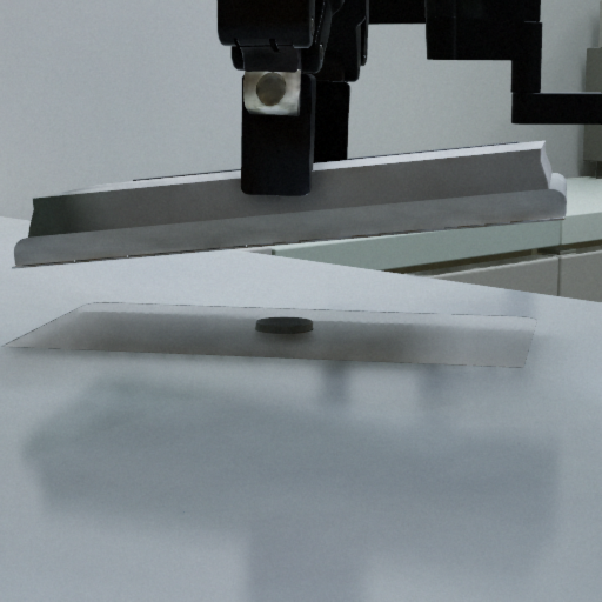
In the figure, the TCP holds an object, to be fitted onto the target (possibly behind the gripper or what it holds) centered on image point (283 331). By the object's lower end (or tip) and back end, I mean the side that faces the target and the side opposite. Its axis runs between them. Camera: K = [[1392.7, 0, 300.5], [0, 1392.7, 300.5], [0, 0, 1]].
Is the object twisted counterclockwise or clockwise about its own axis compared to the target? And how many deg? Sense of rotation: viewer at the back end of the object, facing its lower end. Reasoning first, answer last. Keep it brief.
Across its lower end, its midline runs from (60, 252) to (568, 206)
Matched to the target, that would run from (63, 251) to (568, 206)
So it's rolled about 2° counterclockwise
=> Counterclockwise, 2 degrees
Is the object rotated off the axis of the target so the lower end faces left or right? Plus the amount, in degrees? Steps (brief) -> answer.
Lower end at (306, 229)
10 mm back along its center line: (303, 201)
If it were straight, that would be at (306, 200)
The difference has a component of 3.0 px left
At about 2.91 px/mm, that's 3.0 / 2.91 = 1.0 mm
Its back end leans asin(1.0 / 10) = 6° that way, so its lower end points right
=> Right, 6 degrees
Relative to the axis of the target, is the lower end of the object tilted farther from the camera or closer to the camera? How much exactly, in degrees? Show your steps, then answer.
If it were straight, the object would be seen about 83° from end-on
It's seen about 86° from end-on
Its back end leans 86 - 83 = 3° farther from the camera, so its lower end points closer to the camera
=> Closer, 3 degrees
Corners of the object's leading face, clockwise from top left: (8, 269), (103, 238), (565, 195), (572, 219)
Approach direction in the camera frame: [0.00, 0.99, 0.16]
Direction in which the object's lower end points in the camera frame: [0.10, 0.99, 0.13]
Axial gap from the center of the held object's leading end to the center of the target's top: 36.5 mm
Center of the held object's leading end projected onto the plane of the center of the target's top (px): (306, 334)
